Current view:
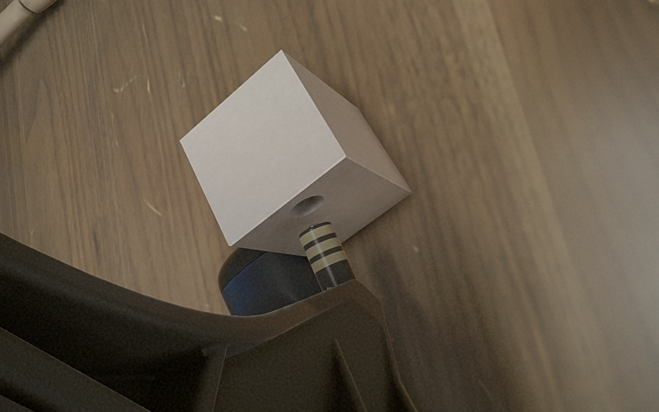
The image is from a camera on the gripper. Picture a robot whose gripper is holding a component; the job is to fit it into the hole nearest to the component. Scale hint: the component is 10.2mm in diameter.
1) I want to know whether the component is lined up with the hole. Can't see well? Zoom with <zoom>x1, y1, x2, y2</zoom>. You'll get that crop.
<zoom>280, 160, 430, 310</zoom>
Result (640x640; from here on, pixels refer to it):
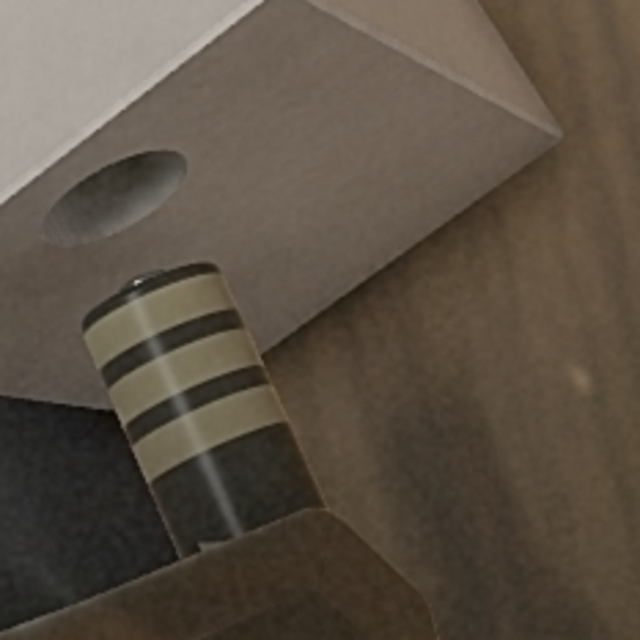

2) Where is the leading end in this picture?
[141, 279]

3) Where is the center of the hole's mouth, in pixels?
[115, 198]

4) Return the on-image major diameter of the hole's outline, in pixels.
163

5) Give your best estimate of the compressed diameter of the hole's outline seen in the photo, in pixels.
64

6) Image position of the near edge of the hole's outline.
[99, 169]

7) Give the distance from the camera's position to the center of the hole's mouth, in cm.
15.8 cm

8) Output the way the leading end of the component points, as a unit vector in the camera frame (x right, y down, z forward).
[-0.40, -0.89, 0.22]

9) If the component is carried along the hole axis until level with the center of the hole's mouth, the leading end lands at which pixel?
[93, 190]

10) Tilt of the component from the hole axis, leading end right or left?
Right

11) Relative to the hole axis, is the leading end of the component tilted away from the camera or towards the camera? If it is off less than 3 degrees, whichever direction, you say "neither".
Towards

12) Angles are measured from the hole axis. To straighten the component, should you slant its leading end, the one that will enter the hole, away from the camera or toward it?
away

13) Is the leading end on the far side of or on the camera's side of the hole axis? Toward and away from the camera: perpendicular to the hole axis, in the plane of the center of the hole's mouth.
Camera's side

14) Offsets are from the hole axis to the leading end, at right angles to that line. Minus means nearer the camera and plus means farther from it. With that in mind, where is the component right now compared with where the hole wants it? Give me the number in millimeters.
-3 mm
